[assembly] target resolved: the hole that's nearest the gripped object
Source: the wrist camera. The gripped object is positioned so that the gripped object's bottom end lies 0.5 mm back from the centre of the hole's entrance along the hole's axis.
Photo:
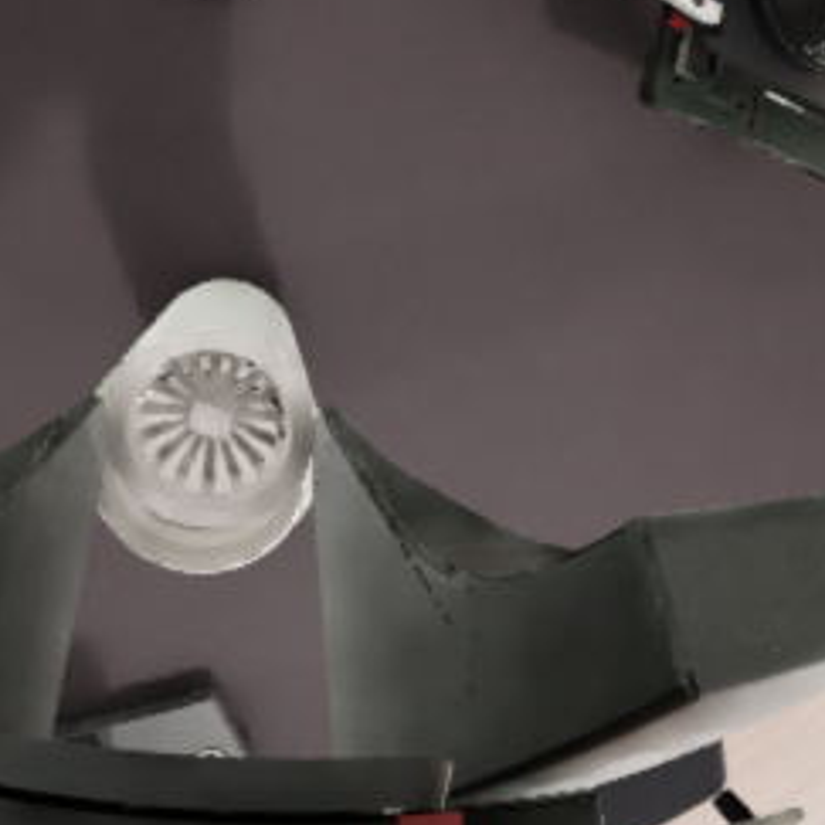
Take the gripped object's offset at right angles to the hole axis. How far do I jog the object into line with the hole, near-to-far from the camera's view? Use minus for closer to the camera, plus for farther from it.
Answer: +16.2 mm

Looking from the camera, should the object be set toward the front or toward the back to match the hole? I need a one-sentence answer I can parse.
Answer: It should be set toward the back.
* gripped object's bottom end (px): [212, 410]
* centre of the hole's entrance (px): [196, 476]
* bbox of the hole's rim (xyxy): [93, 375, 302, 568]
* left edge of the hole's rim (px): [94, 452]
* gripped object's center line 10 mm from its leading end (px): [210, 422]
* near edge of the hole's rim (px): [218, 376]
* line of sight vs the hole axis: 20°
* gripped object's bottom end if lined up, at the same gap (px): [196, 477]
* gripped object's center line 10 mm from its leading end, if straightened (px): [210, 423]
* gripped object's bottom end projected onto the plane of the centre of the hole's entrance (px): [212, 410]
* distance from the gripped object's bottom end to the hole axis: 16.2 mm
